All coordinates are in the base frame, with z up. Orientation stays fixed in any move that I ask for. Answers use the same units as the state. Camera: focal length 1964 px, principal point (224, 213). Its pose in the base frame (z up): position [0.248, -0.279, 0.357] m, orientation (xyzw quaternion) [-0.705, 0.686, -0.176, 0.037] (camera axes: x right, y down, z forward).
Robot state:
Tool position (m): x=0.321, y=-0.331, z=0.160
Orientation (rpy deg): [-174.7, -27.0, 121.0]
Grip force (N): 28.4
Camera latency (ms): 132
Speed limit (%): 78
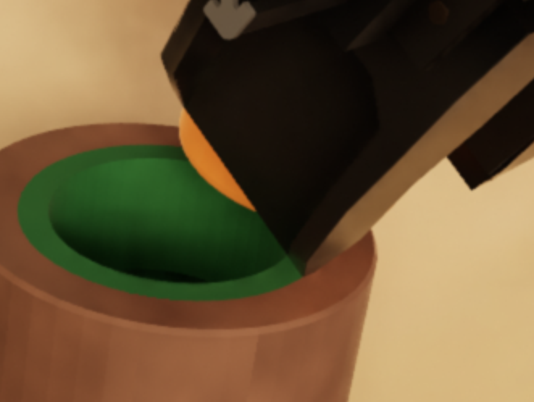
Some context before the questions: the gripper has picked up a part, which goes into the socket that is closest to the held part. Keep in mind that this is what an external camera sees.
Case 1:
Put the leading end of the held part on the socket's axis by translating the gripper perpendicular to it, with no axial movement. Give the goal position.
x=0.317, y=-0.318, z=0.164
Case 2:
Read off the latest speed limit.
78%
